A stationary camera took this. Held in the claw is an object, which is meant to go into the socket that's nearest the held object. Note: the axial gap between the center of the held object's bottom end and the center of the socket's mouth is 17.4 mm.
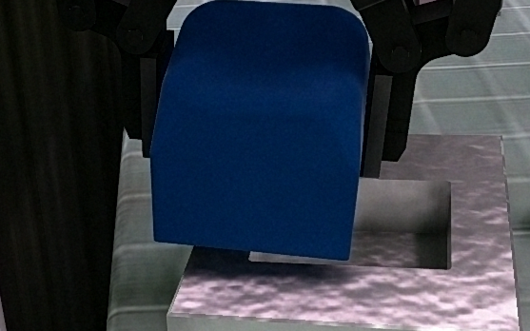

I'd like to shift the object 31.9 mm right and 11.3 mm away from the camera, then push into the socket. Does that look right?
Not yet. Tilt the object's back end 4° left and 12° away from the camera, pivoting on its leading end. Then make that move, and guide it straight in.

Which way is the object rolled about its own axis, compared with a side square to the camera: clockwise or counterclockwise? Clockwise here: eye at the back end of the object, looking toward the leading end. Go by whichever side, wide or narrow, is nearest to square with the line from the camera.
Clockwise
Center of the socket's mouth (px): (354, 219)
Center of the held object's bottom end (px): (261, 190)
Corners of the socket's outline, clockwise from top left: (273, 176), (450, 181), (451, 270), (247, 261)
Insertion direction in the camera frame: [0.09, 0.85, 0.51]
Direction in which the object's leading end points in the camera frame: [0.06, 0.72, 0.69]
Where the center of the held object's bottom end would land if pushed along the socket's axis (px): (262, 235)
